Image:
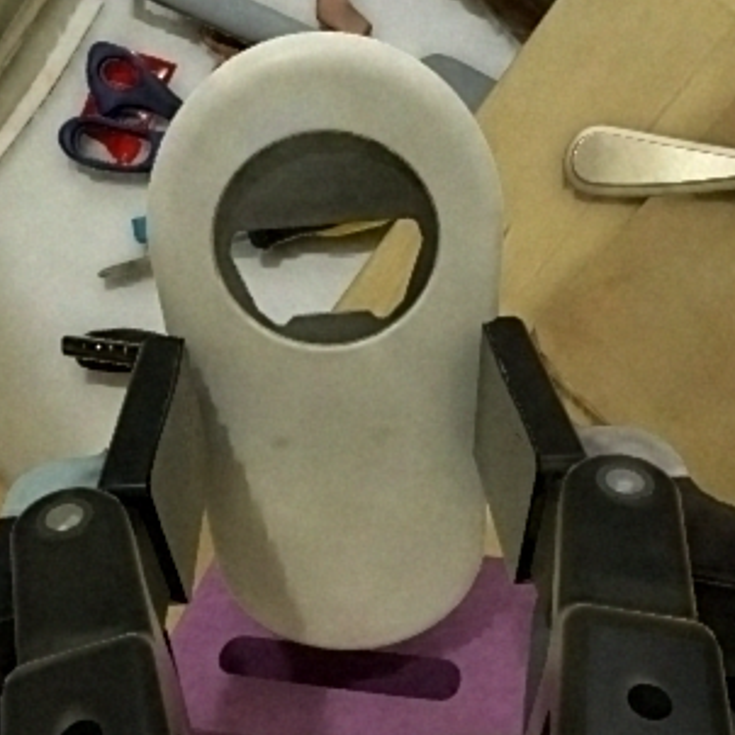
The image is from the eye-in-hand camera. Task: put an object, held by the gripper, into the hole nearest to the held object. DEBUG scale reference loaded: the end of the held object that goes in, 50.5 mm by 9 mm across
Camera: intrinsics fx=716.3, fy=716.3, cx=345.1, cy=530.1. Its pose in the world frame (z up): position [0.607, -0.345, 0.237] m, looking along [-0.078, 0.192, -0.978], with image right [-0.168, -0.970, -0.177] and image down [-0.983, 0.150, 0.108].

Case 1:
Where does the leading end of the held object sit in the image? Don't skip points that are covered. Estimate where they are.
[357, 642]
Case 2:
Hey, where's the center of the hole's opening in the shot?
[336, 666]
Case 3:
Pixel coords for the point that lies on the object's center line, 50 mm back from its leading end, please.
[340, 429]
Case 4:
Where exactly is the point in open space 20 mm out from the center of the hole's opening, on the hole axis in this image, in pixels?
[327, 599]
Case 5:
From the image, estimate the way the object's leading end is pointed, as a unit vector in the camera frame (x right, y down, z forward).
[0.07, 0.80, 0.59]
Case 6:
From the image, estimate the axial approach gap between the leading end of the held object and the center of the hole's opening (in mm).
6.7 mm
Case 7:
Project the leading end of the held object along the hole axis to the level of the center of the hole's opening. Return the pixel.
[359, 664]
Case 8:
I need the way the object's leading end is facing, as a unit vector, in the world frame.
[-0.85, 0.17, -0.51]
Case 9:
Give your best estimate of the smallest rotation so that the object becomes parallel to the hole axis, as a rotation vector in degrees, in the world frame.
[-1, -2, 0]
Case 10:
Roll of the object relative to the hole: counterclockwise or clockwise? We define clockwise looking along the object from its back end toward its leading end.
Counterclockwise
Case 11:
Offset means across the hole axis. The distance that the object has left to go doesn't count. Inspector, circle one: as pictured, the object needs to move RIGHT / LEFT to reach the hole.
Left
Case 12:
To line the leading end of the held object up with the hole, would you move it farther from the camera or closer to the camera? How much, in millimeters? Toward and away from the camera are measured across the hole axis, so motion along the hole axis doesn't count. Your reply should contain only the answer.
0.0 mm
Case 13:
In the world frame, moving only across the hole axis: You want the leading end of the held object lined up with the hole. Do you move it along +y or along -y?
+y
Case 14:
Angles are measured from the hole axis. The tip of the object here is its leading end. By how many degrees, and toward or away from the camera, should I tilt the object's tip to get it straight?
2 degrees, away from the camera.
